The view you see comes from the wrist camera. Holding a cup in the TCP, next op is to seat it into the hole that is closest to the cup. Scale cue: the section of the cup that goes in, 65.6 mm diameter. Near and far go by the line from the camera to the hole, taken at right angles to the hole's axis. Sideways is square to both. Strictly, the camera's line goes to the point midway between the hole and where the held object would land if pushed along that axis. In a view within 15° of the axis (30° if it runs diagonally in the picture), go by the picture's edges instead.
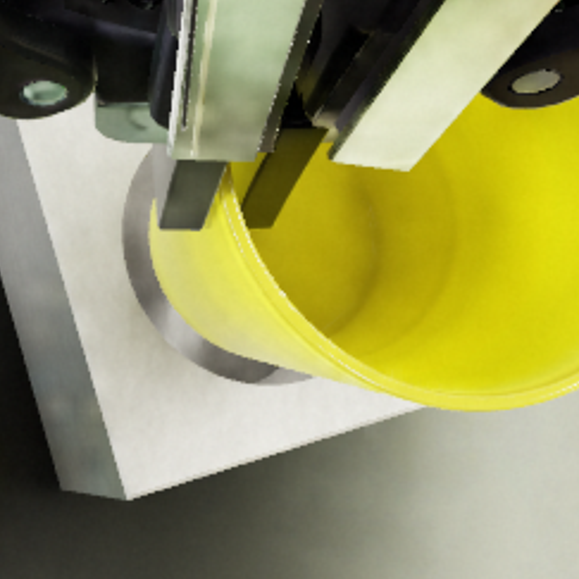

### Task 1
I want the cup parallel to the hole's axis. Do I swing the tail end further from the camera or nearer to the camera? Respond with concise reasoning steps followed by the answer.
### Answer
Leading end at [265, 239]
50 mm back along its center line: [365, 194]
If it were straight, that would be at [378, 187]
The difference has a component of 14.3 px nearer to the camera
At about 4.91 px/mm, that's 14.3 / 4.91 = 2.9 mm
Its tail end leans asin(2.9 / 50) = 3° that way, so its leading end points further from the camera
Answer: Further
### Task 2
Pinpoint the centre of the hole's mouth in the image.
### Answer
[261, 240]
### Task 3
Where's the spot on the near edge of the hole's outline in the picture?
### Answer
[136, 297]
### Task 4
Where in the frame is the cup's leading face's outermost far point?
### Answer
[366, 193]
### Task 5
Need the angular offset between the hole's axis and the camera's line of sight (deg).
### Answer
26 degrees
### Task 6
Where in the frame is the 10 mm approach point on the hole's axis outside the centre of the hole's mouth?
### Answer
[279, 231]
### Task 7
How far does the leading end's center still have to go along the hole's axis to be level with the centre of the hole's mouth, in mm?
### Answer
2.0 mm
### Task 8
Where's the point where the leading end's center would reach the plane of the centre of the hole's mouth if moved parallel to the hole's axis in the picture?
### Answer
[261, 241]
